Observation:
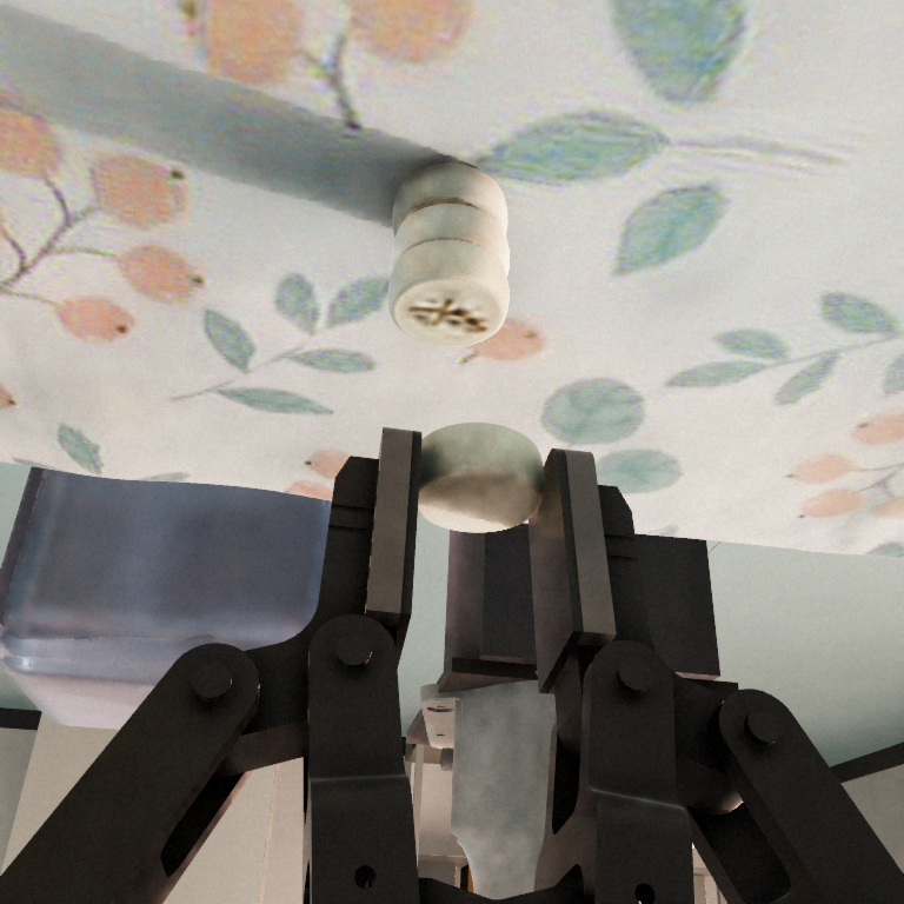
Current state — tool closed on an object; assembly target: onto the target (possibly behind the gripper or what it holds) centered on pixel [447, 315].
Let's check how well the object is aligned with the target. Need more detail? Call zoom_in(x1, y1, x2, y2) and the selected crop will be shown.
zoom_in(300, 200, 620, 520)
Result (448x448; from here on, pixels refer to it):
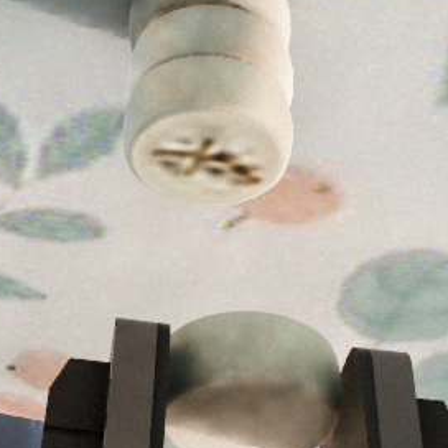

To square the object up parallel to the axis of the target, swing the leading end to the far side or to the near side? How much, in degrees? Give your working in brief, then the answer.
Leading end at (246, 358)
10 mm back along its center line: (245, 424)
If it were straight, that would be at (244, 426)
The difference has a component of 2.6 px to the near side
At about 3.4 px/mm, that's 2.6 / 3.4 = 0.8 mm
Its tail end leans asin(0.8 / 10) = 5° that way, so its leading end points to the far side
So: Near side, 5°

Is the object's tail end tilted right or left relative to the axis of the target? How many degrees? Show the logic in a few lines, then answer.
Leading end at (246, 358)
10 mm back along its center line: (245, 424)
If it were straight, that would be at (244, 426)
The difference has a component of 1.0 px right
At about 7.78 px/mm, that's 1.0 / 7.78 = 0.1 mm
Its tail end leans asin(0.1 / 10) = 1° that way, so its leading end points left
So: Right, 1°

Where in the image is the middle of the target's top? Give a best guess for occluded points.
(206, 161)

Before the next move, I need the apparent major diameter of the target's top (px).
164 px

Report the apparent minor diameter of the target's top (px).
102 px

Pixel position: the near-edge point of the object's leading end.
(250, 306)

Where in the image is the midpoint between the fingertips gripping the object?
(249, 420)

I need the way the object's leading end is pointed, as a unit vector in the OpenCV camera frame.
[0.03, -0.83, 0.55]

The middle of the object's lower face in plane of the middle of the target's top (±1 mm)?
No

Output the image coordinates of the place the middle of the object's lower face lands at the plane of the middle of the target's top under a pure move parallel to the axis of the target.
(252, 164)
